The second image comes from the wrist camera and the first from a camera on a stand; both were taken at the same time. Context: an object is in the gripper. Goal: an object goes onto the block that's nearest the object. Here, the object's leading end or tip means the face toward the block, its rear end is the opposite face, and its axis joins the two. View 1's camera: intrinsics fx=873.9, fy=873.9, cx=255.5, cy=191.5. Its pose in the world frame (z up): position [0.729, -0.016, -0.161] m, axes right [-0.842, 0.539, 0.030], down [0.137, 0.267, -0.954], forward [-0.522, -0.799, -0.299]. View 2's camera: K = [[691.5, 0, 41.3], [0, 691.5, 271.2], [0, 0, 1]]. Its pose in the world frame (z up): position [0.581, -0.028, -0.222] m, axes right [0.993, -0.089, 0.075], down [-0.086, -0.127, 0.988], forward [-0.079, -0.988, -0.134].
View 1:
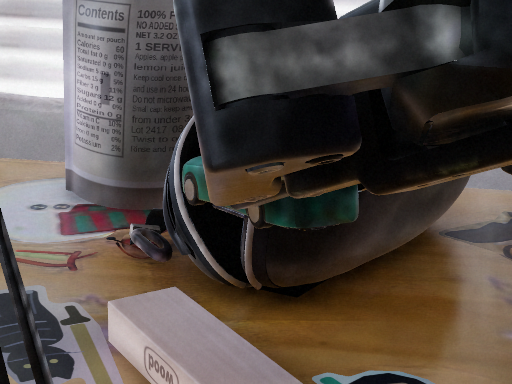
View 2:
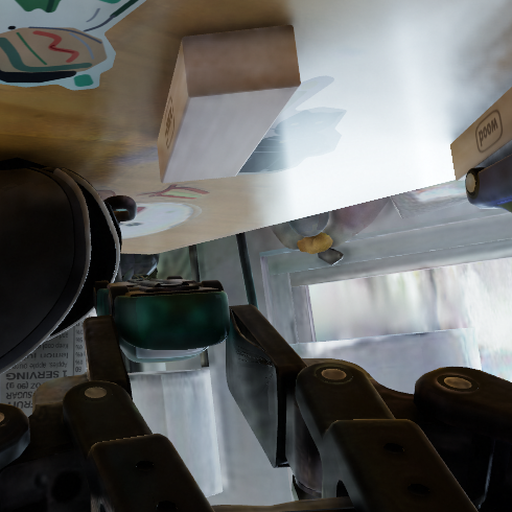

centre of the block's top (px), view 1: (199, 340)
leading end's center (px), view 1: (263, 212)
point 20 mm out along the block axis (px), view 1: (199, 275)
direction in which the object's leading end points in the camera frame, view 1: [0.04, 0.98, 0.18]
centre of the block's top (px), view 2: (217, 144)
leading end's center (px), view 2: (149, 279)
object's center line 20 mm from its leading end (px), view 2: (155, 353)
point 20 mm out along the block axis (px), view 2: (225, 216)
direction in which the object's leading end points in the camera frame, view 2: [-0.07, -1.00, -0.01]
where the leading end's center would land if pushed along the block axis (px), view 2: (137, 153)
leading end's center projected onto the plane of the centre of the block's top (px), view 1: (259, 322)

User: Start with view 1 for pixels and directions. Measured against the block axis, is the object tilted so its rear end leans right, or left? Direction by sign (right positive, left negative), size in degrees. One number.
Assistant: -3.6

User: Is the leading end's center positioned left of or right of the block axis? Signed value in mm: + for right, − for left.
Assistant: 18

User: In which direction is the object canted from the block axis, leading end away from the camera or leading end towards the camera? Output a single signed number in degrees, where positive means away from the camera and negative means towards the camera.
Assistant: -7.4

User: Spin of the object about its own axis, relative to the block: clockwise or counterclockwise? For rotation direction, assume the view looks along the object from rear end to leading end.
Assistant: clockwise

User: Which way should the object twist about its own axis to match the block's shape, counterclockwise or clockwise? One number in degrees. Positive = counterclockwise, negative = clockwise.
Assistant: 5.1

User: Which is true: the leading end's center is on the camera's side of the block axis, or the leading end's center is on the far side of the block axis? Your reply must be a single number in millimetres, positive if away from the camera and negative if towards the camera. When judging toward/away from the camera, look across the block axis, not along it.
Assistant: 12

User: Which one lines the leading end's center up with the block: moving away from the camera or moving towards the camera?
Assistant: towards

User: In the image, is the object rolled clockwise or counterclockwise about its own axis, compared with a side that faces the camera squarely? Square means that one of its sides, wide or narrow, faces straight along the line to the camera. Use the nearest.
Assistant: counterclockwise
